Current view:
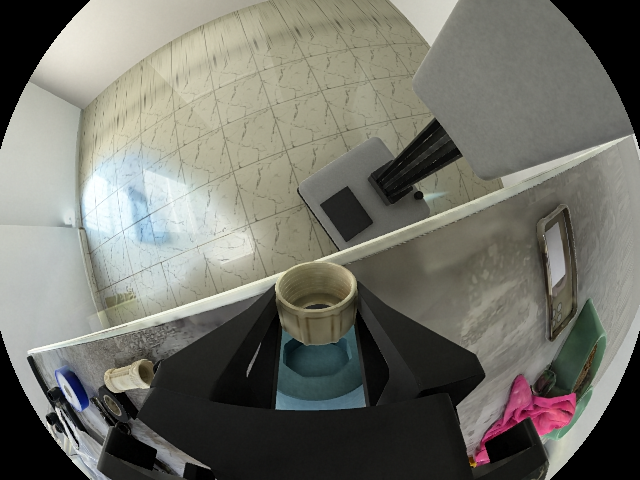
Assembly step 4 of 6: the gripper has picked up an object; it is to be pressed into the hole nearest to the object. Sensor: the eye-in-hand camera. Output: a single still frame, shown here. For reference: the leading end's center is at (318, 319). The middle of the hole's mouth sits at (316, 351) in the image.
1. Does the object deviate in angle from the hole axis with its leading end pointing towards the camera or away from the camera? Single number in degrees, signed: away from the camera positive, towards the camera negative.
11

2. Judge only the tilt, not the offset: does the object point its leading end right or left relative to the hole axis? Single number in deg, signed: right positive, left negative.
1

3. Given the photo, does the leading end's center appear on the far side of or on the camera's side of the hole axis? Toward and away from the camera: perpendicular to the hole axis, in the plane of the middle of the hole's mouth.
camera's side

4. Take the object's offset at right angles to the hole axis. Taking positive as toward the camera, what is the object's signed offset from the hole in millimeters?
+4.2 mm

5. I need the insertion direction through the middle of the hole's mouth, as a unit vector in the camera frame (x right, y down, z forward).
[0.05, 0.95, 0.29]

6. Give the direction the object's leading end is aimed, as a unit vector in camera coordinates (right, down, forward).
[0.05, 0.88, 0.47]

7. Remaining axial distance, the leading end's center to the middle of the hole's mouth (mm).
28.3 mm

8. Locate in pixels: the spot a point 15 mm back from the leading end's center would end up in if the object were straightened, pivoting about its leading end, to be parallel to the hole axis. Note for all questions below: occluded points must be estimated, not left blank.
(316, 295)

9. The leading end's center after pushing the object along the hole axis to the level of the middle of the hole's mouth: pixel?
(320, 356)
